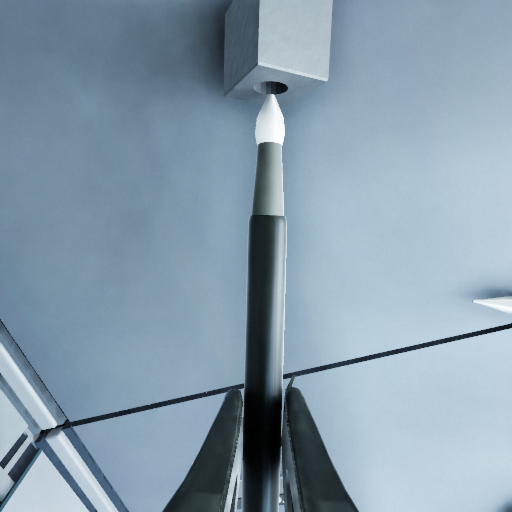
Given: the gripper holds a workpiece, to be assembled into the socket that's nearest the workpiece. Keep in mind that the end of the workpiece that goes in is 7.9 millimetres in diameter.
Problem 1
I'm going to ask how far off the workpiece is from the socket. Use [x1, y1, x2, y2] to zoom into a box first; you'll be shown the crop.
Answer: [190, 10, 360, 180]
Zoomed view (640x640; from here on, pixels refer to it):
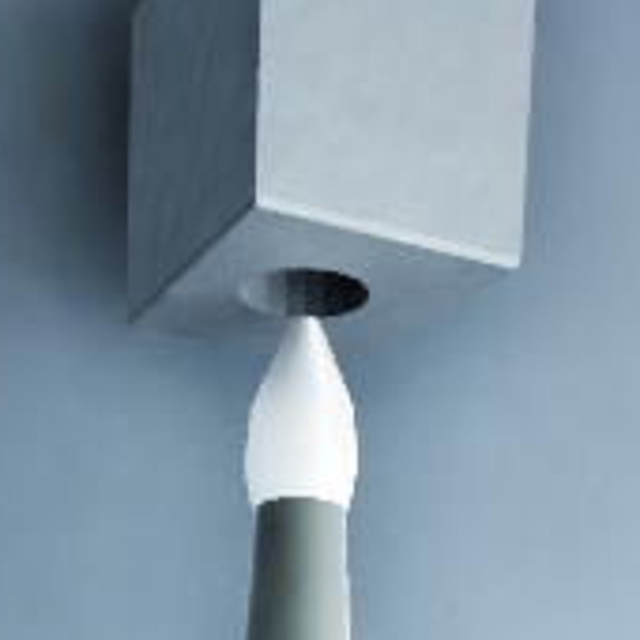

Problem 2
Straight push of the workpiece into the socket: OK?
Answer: No. Swing the workpiece's tail end 4° away from the camera, pivoting on its leading end. Then guide it straight in.
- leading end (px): (304, 322)
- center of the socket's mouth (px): (304, 294)
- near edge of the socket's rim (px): (305, 268)
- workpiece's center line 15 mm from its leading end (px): (298, 537)
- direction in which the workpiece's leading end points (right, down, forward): [0.02, -1.00, -0.06]
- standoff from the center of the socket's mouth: 2 mm
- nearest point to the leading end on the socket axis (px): (303, 323)
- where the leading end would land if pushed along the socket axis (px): (305, 293)
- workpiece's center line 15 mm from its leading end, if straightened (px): (296, 540)
